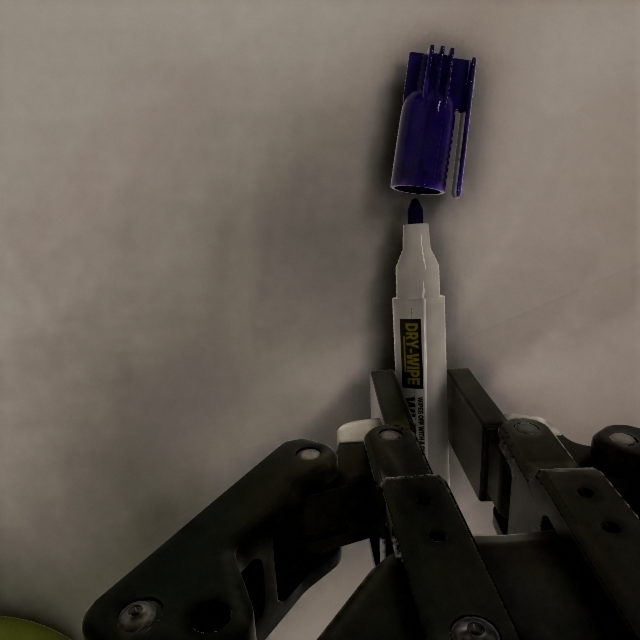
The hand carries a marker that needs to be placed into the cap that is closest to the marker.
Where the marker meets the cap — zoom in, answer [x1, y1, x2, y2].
[350, 160, 470, 280]
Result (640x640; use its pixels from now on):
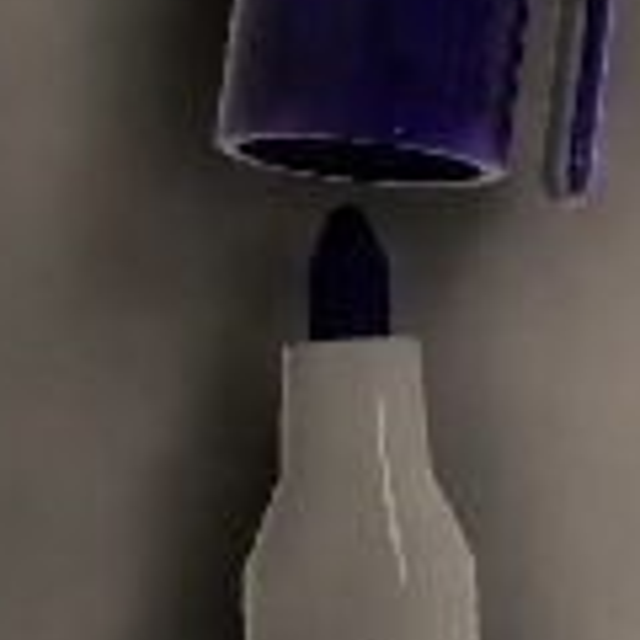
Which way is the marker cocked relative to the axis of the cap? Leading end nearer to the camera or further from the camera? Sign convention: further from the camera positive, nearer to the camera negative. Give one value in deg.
-2.3
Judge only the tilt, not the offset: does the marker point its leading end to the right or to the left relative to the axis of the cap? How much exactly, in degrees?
Left, 10.2°
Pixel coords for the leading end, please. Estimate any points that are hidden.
(345, 202)
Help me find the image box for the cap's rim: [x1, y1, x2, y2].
[236, 135, 482, 183]
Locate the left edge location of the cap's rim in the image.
(235, 146)
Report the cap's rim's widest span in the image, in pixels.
248 px
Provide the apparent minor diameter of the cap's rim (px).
41 px
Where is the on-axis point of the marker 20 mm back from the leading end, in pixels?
(358, 575)
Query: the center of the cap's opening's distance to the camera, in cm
16.6 cm
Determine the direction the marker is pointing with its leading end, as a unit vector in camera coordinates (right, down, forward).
[-0.05, -0.99, -0.10]
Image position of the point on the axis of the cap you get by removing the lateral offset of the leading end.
(352, 203)
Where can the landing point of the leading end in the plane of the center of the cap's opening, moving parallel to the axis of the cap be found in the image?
(351, 159)
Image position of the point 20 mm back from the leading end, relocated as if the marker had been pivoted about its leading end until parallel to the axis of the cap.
(292, 572)
